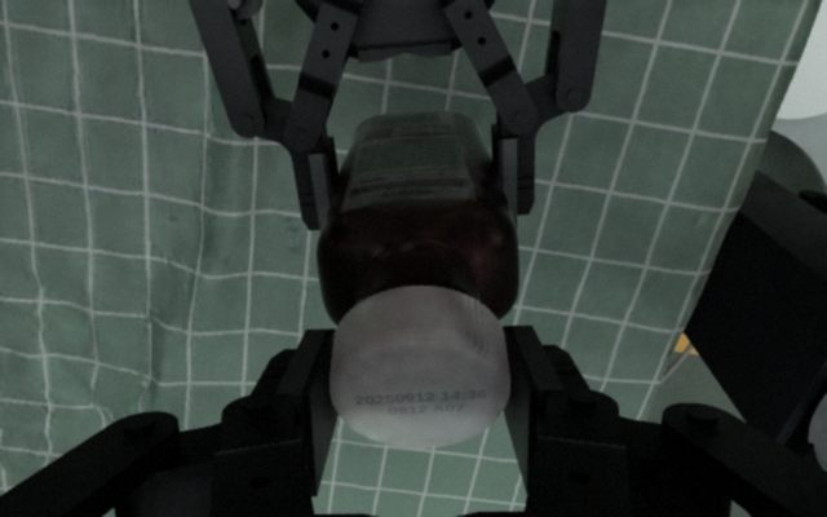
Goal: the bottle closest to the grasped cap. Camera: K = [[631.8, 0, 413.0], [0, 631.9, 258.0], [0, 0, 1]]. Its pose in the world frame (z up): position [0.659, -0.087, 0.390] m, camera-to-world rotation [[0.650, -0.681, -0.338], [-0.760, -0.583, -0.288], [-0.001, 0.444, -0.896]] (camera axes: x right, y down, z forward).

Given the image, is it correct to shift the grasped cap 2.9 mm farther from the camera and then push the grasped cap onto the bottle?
Not yet. Tilt the grasped cap's tail end 14° closer to the camera, pivoting on its leading end. Then make that move, and push it straight on.
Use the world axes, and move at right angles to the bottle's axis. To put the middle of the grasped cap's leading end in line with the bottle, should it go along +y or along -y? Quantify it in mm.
-y, 2.0 mm
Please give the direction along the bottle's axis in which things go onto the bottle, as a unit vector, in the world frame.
[0.00, 0.00, -1.00]
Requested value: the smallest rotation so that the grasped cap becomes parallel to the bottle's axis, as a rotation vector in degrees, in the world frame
[-9, 10, 0]
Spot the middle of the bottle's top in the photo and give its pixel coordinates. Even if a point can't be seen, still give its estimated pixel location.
(419, 335)
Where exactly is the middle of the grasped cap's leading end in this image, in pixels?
(419, 347)
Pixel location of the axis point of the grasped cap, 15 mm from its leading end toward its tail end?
(420, 397)
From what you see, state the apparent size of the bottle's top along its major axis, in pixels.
134 px
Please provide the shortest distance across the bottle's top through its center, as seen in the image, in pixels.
112 px
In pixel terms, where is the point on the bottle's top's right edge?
(486, 334)
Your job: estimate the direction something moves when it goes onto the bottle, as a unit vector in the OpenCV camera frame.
[0.00, -0.44, 0.90]
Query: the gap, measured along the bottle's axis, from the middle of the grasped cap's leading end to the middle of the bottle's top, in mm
9.3 mm
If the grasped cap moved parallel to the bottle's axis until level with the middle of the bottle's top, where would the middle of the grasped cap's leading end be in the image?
(419, 326)
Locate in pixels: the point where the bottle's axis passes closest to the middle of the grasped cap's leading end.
(419, 356)
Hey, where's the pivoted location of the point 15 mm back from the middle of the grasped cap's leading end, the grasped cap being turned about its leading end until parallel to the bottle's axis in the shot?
(419, 385)
